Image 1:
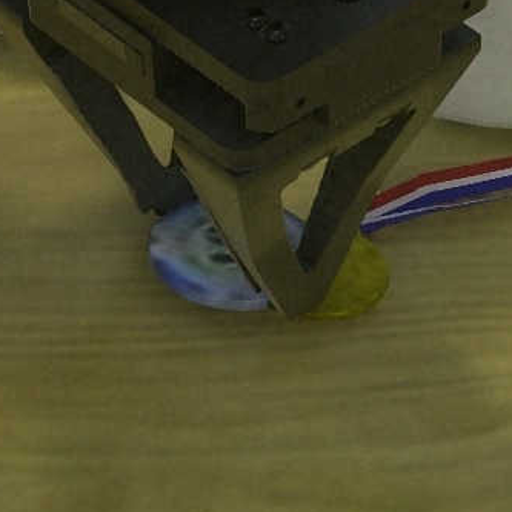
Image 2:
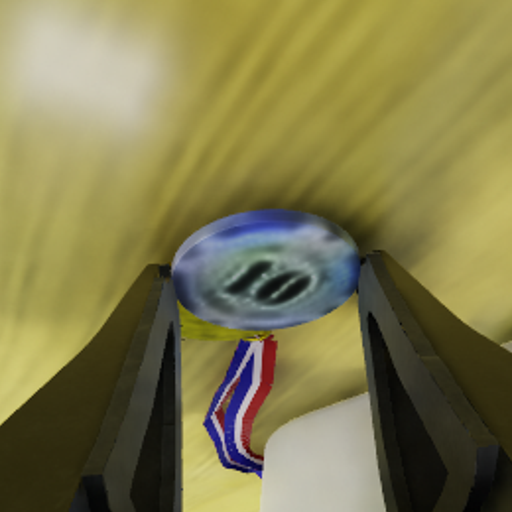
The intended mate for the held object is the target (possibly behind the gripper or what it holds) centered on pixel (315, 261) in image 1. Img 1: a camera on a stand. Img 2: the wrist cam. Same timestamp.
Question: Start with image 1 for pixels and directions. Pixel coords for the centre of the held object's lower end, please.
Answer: [234, 257]

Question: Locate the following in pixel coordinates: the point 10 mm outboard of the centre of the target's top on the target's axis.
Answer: [321, 227]

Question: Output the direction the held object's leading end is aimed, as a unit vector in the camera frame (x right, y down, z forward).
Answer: [-0.13, 0.81, 0.57]

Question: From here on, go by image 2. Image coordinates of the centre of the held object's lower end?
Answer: [266, 270]

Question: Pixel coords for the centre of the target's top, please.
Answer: [224, 307]

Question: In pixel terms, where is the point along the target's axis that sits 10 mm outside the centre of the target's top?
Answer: [225, 345]

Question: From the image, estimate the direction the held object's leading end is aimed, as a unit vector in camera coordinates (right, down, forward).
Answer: [-0.08, -0.85, 0.52]

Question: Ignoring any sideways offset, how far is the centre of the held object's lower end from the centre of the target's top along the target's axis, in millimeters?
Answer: 1.4 mm

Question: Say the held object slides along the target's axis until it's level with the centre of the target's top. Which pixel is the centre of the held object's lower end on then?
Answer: [266, 265]

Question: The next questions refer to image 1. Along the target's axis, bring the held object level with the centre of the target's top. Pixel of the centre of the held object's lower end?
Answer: [234, 262]

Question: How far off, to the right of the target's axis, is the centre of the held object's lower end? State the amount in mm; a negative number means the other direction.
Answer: -18.8

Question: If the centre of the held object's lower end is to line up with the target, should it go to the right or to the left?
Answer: Right

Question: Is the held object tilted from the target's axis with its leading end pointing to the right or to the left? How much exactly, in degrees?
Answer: Right, 1°

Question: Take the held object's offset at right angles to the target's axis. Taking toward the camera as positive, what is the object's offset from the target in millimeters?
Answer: 4.8 mm

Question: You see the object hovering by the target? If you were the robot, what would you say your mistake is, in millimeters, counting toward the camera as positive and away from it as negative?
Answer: +4.8 mm

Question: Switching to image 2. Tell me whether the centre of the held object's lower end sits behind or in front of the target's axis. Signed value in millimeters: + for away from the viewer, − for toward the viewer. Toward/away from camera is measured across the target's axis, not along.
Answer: -16.7
